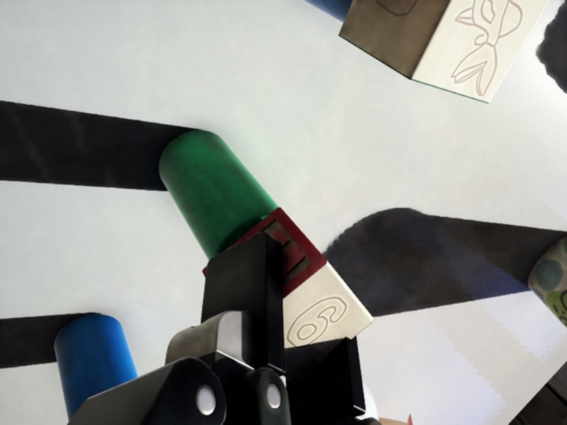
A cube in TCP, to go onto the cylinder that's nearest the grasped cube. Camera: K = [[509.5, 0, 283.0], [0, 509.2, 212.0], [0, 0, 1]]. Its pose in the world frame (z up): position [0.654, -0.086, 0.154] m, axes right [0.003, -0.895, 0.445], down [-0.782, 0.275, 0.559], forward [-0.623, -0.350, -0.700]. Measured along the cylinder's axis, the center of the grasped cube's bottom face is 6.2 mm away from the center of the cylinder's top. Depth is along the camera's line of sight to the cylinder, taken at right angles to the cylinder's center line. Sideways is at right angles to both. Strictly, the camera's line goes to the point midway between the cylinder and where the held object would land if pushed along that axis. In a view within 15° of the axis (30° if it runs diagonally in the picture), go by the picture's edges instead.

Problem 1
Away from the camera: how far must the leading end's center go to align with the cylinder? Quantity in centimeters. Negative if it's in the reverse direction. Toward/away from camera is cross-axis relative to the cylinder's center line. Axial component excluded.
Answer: -0.05
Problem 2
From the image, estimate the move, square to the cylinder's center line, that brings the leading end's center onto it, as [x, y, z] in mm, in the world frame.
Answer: [0.5, 0.3, 0.0]
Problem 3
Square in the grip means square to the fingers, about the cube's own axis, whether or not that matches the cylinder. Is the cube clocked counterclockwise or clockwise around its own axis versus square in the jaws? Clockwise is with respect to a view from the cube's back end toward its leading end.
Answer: clockwise
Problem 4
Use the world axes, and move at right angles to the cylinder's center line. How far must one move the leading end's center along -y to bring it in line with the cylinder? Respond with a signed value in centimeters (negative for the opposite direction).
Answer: -0.03
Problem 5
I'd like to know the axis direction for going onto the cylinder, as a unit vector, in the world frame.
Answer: [0.00, 0.00, -1.00]
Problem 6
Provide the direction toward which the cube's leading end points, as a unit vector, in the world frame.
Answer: [-0.12, -0.04, -0.99]
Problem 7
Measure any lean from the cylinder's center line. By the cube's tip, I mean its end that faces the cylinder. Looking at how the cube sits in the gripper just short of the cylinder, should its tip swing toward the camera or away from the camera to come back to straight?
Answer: Its tip should swing 7° toward the camera.
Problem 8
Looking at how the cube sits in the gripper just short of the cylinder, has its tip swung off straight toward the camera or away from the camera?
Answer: Its tip has swung 7° away from the camera.
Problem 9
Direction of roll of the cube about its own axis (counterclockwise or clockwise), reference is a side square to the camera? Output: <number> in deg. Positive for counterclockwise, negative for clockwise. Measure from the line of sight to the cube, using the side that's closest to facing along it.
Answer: 7
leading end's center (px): (266, 265)
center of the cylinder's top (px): (257, 252)
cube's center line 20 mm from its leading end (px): (293, 305)
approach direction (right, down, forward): [-0.45, -0.56, 0.70]
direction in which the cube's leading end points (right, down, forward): [-0.40, -0.47, 0.78]
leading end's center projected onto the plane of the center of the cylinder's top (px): (258, 253)
